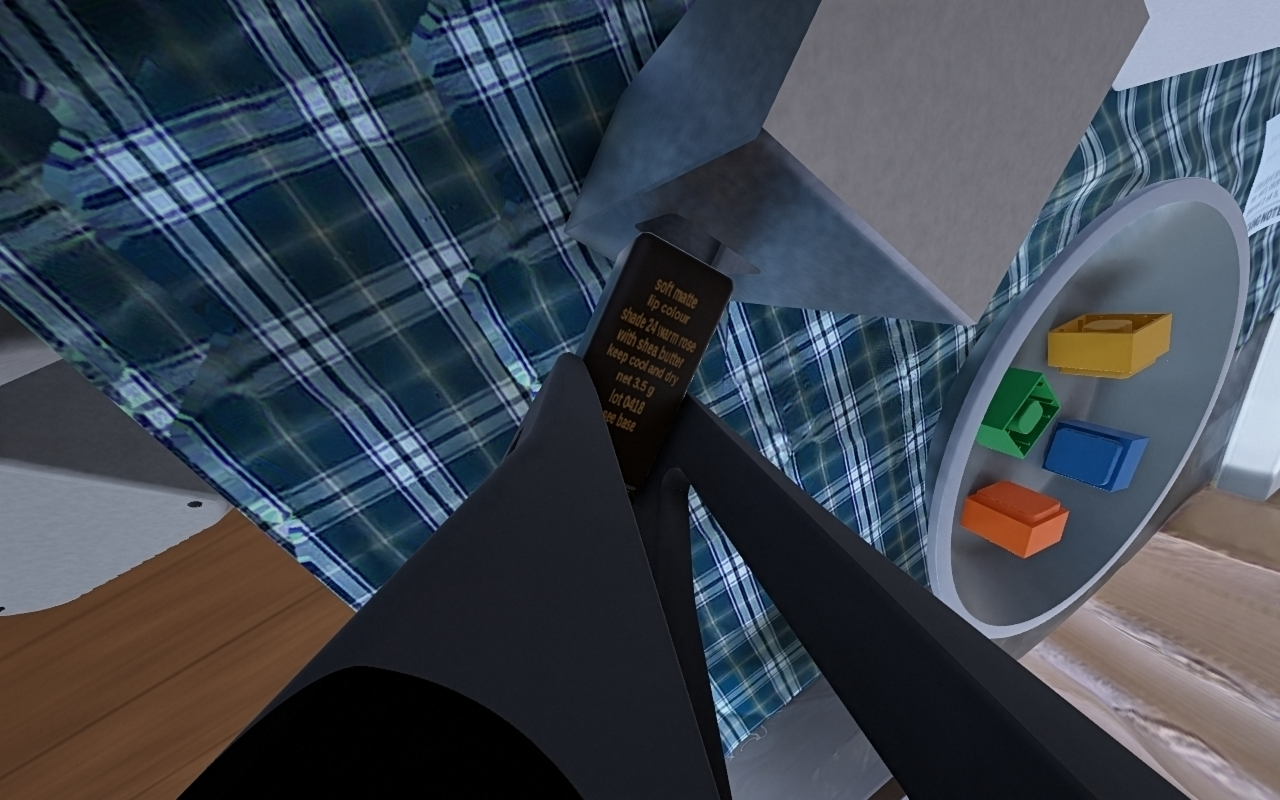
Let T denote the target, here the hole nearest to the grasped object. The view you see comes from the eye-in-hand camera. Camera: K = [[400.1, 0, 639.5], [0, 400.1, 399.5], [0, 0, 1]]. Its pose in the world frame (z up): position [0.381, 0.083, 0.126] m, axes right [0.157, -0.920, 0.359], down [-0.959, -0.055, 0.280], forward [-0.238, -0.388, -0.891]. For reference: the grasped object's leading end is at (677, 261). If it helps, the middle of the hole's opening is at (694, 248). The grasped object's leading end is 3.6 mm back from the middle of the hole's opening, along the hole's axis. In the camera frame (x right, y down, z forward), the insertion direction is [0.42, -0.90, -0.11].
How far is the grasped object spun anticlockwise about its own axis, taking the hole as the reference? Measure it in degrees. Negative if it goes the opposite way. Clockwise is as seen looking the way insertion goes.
10
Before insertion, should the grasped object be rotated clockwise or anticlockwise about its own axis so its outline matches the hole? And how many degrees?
10° clockwise
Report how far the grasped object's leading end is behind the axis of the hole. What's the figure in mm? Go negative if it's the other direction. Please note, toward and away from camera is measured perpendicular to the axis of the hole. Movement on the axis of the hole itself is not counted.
0
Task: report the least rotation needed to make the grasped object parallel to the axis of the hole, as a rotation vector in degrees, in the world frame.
[0, -1, 0]
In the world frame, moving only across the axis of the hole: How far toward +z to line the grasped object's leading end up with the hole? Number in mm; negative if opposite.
0
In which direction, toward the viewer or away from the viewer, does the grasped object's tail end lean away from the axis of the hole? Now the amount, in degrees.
1° toward
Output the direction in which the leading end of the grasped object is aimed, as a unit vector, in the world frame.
[0.95, -0.30, -0.03]
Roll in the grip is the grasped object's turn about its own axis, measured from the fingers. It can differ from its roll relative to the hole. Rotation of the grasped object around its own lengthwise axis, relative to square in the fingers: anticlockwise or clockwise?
Anticlockwise
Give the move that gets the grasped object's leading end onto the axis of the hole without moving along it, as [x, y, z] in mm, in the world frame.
[-0.6, -1.9, 0.4]
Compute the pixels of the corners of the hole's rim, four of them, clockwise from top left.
(630, 225), (675, 211), (766, 274), (708, 274)
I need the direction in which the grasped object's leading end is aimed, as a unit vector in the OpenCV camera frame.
[0.42, -0.91, -0.09]
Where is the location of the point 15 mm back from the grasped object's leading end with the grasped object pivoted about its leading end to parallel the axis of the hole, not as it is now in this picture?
(642, 335)
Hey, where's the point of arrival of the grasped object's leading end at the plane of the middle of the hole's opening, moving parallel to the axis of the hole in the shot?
(685, 243)
